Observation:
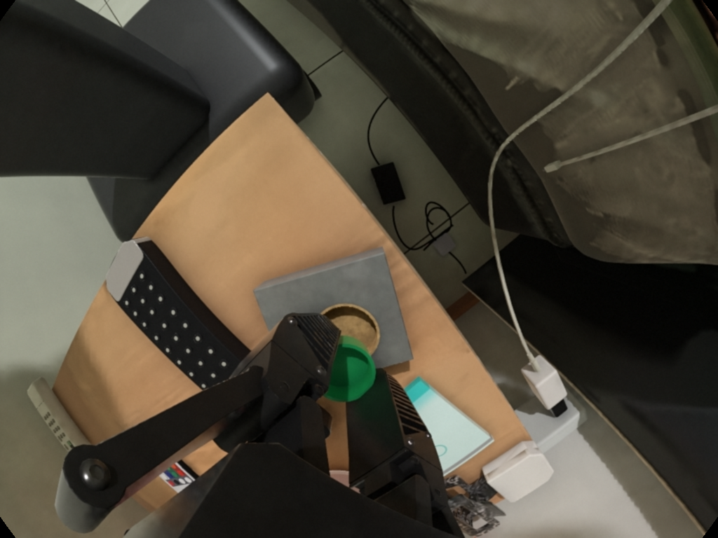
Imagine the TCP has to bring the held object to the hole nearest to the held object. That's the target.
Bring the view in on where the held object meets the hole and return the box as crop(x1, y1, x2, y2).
crop(250, 290, 430, 470)
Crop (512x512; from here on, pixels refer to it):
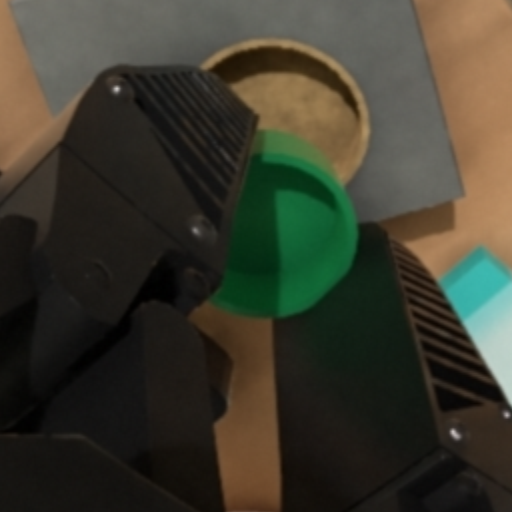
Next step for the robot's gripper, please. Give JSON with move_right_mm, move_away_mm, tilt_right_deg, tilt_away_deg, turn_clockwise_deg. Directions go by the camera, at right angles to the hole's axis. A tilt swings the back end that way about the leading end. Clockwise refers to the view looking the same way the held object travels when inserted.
{"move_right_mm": 0.0, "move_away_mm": -12.2, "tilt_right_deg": -7, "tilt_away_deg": 9, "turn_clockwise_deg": 0}
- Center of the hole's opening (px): (272, 129)
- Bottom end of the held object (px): (260, 206)
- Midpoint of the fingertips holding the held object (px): (267, 204)
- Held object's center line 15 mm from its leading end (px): (265, 239)
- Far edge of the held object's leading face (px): (250, 280)
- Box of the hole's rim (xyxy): [184, 46, 361, 205]
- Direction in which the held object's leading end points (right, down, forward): [-0.11, -0.07, 0.99]
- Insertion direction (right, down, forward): [0.03, -0.21, 0.98]
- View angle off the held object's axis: 22 degrees
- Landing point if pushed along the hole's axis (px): (263, 186)
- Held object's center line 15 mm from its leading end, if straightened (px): (253, 250)
